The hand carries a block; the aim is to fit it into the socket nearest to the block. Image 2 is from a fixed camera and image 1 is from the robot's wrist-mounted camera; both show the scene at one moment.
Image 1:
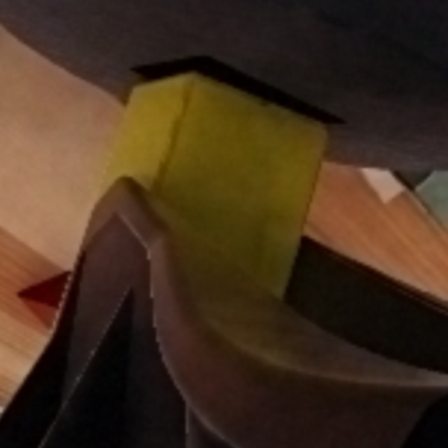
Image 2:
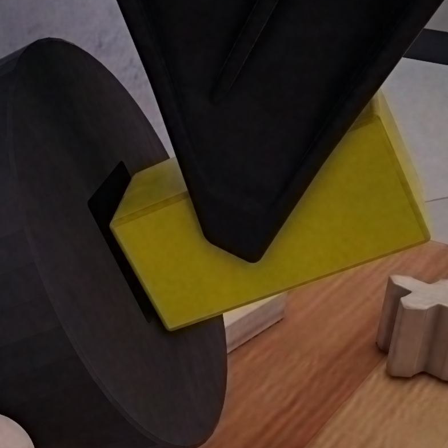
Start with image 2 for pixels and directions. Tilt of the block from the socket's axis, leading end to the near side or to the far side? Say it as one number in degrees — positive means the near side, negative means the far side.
1
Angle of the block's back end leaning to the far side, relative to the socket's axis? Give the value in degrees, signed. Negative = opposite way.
1
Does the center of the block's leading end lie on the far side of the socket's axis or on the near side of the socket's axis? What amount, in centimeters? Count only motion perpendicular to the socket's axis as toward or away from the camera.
Far side, 0.3 cm
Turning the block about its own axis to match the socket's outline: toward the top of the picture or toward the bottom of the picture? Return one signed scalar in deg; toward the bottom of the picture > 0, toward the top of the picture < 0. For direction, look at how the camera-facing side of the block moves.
-5
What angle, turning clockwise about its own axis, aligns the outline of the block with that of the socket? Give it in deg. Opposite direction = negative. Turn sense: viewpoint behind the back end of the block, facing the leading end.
5
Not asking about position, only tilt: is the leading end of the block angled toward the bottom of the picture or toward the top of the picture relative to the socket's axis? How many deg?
Down, 1°
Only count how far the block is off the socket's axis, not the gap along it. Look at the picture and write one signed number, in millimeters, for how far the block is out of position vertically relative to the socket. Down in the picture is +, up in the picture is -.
+4 mm
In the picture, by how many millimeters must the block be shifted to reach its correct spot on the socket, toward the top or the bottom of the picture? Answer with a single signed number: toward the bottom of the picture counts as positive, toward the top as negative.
-4 mm
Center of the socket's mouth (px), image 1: (232, 95)
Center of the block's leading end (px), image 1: (227, 104)
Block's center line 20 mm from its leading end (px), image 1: (196, 206)
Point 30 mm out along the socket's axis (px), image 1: (179, 255)
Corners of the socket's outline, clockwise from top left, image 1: (126, 68), (205, 54), (349, 122), (251, 123)
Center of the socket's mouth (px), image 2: (135, 238)
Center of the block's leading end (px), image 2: (148, 251)
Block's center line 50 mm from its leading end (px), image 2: (356, 170)
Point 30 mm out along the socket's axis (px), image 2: (255, 192)
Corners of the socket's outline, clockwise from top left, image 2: (121, 159), (176, 269), (149, 325), (86, 203)
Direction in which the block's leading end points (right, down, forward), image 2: [-0.85, 0.32, 0.42]
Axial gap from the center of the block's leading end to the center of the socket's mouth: 0.1 cm
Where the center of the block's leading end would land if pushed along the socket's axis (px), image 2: (145, 252)
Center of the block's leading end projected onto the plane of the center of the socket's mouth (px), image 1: (228, 100)
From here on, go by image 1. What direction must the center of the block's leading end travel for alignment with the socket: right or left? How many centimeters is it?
0.0 cm
